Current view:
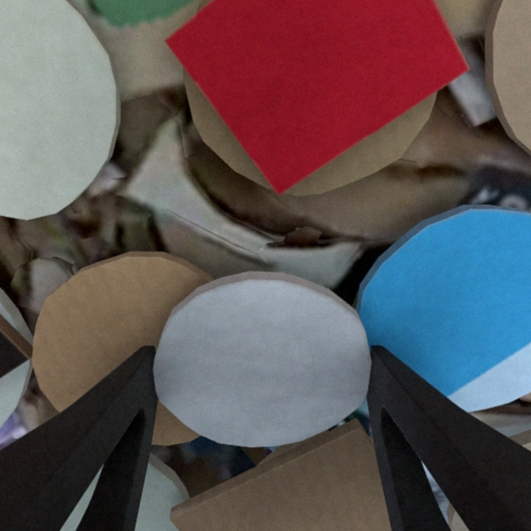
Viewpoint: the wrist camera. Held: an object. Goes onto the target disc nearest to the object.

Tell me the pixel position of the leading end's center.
(262, 364)

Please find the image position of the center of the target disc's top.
(141, 359)

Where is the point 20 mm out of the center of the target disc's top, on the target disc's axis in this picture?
(120, 412)

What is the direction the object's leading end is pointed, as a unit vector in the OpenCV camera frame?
[-0.02, -0.43, 0.90]

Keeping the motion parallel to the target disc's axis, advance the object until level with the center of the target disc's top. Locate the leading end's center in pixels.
(262, 356)

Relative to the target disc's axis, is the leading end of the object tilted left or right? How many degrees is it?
left, 2°

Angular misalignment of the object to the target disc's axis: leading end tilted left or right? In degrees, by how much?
left, 2°

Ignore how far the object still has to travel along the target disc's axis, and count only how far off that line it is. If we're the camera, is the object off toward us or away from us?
toward us

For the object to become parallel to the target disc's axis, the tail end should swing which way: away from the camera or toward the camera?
toward
